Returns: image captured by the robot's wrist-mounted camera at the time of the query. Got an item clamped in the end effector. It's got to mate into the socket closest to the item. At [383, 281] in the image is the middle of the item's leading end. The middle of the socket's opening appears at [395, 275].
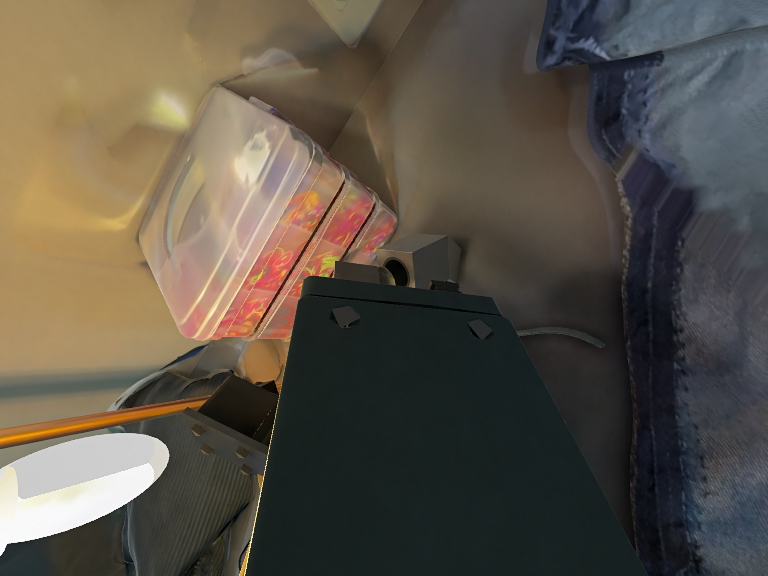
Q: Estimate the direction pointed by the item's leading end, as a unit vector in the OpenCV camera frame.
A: [0.66, -0.38, 0.64]

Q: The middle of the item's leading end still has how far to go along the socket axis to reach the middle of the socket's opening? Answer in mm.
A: 17.1 mm

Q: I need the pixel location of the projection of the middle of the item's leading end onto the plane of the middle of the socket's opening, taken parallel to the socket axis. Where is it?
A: [400, 272]

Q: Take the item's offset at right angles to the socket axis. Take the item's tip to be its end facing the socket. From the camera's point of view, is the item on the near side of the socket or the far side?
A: The near side.

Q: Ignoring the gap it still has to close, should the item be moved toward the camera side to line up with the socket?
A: No

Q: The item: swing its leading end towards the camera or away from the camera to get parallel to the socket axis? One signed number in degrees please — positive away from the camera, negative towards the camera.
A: 1.3
